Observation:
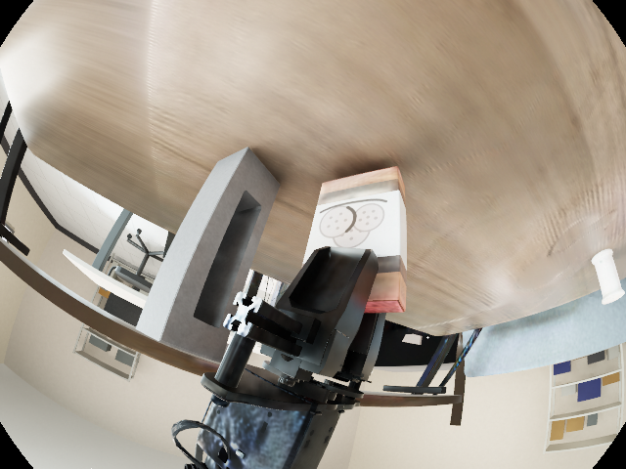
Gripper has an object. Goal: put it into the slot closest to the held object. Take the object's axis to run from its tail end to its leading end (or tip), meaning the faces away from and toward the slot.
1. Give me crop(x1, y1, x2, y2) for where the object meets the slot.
crop(120, 139, 450, 469)
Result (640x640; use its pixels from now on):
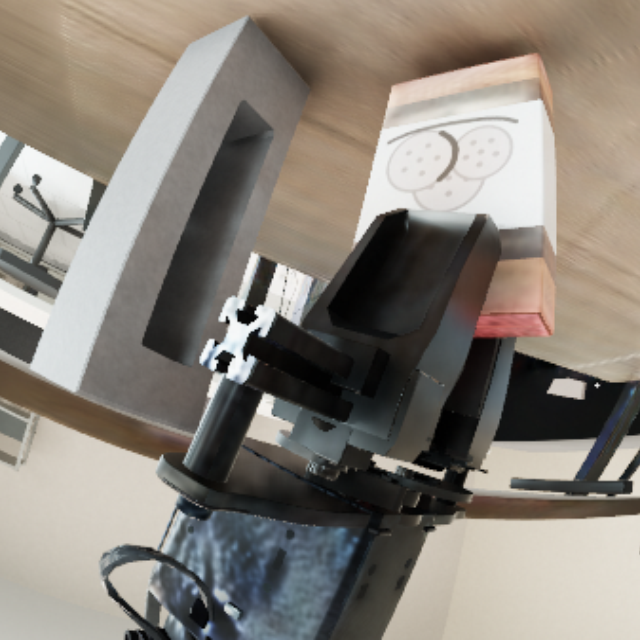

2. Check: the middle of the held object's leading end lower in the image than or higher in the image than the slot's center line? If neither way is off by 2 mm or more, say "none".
none

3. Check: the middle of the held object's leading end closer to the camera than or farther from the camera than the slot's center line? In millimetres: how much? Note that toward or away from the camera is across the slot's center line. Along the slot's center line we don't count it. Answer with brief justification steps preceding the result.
Leading end at (381, 196), slot at (215, 222)
Gap along the axis ≈ 34.4 mm
Pushed straight in, it lands at (287, 209)
Its miss has a component of 72.7 px farther from the camera
Scale that way ≈ 2.39 px/mm
Offset = 72.7 / 2.39 = 30.4 mm
Answer: Farther, 30.4 mm

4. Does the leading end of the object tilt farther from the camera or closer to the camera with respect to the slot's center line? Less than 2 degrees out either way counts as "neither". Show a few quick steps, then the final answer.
Leading end at (381, 196)
30 mm back along its center line: (485, 183)
If it were straight, that would be at (485, 182)
The difference has a component of 0.4 px farther from the camera
At about 1.18 px/mm, that's 0.4 / 1.18 = 0.3 mm
Its tail end leans asin(0.3 / 30) = 1° that way, so its leading end points closer to the camera
Answer: neither

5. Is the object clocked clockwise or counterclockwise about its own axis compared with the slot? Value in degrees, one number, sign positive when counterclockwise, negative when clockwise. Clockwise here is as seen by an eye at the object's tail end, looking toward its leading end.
-1

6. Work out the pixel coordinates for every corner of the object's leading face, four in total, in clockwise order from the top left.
(392, 82), (413, 115), (367, 336), (335, 314)

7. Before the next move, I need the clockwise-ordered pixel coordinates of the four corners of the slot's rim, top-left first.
(242, 97), (275, 131), (191, 368), (140, 345)

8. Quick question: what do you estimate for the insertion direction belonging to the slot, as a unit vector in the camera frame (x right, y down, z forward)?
[-0.86, 0.13, 0.50]

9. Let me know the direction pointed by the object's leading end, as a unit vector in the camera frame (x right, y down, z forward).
[-0.86, 0.12, 0.49]

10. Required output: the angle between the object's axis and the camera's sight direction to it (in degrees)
61 degrees

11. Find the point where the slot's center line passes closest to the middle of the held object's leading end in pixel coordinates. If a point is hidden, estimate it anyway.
(315, 210)

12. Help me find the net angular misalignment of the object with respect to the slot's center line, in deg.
1 degree
